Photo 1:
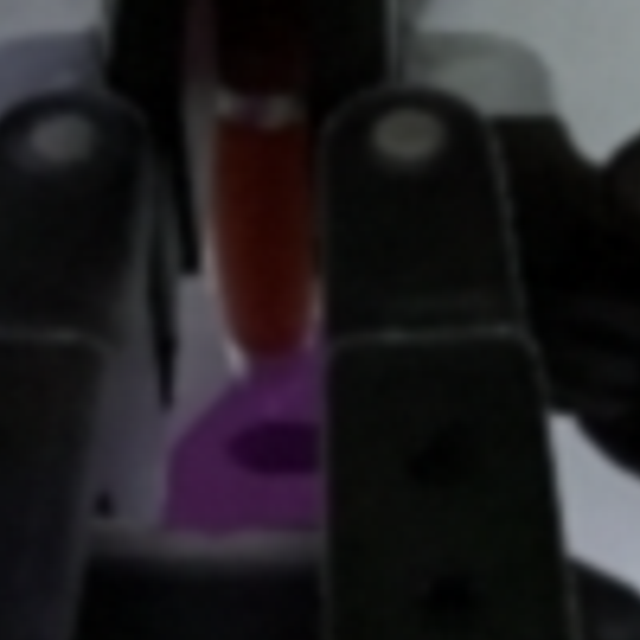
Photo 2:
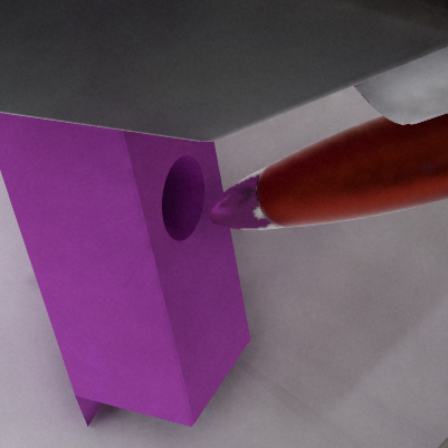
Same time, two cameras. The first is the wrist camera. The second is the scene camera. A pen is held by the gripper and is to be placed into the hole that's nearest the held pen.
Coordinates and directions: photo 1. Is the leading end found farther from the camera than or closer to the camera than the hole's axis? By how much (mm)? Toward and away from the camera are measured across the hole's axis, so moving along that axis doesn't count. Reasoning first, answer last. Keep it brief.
Photo 1: leading end at (271, 403), hole at (287, 447)
Photo 2: leading end at (215, 214), hole at (183, 198)
Let g be the gap along the axis, d the offset away from photo 1's camera, and s the offset to the right in photo 1
s ≈ -1.9 mm
In photo 1 it looks 5.5 mm out along the axis: 0.88 g + 0.47 d = 5.5
In photo 2 it looks 2.1 mm across the axis (down is positive): 0.58 d + 0.82 s = 2.1
Solving: g = 2.9 mm, d = 6.3 mm
Answer: 6.3 mm farther
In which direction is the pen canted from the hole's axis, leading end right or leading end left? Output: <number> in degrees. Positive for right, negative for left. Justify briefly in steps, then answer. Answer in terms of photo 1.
Leading end at (271, 403)
50 mm back along its center line: (269, 108)
If it were straight, that would be at (274, 7)
The difference has a component of 3.1 px left
At about 9.54 px/mm, that's 3.1 / 9.54 = 0.3 mm
Its tail end leans asin(0.3 / 50) = 0° that way
Answer: 0
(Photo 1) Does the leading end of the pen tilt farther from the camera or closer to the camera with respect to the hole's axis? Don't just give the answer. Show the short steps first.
If it were straight, the pen would be seen about 64° from end-on
It's seen about 36° from end-on
Its tail end leans 64 - 36 = 28° closer to the camera, so its leading end points farther from the camera
Answer: Farther
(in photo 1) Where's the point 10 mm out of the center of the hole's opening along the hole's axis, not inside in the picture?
(287, 373)
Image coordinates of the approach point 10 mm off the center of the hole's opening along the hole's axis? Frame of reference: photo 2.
(239, 204)
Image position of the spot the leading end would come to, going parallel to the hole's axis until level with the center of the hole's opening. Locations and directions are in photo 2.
(200, 212)
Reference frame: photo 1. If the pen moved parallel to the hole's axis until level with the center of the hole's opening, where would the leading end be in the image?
(271, 424)
